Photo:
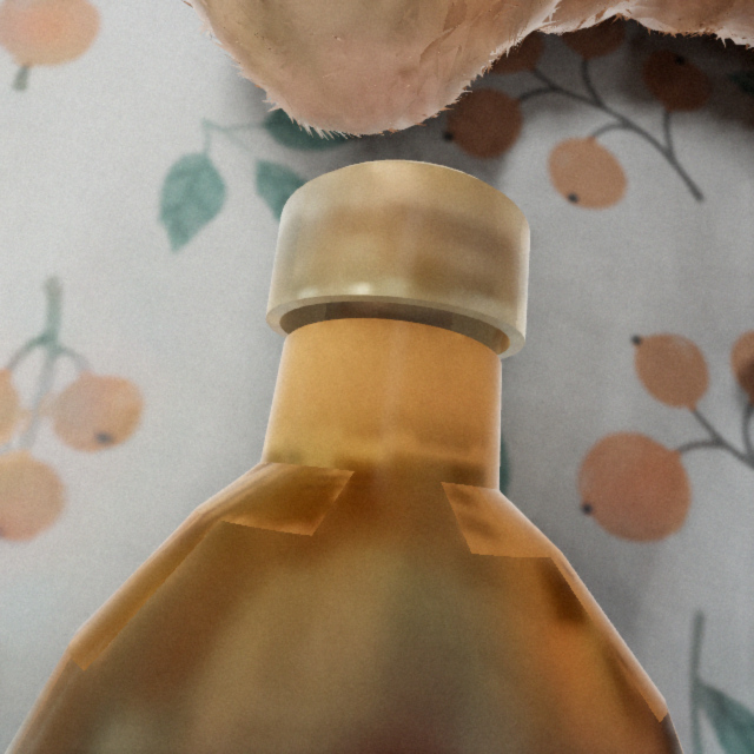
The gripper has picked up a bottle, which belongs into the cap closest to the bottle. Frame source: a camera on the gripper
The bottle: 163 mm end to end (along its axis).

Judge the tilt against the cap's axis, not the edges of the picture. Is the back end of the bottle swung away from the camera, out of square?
No

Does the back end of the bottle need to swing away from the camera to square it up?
Yes

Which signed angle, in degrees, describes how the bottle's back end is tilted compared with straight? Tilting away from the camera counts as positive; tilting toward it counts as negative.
-8°

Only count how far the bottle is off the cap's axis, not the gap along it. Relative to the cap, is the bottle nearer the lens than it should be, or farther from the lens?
Farther

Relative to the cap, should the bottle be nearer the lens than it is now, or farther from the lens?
Nearer

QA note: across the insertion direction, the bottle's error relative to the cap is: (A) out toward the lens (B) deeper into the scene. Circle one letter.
B
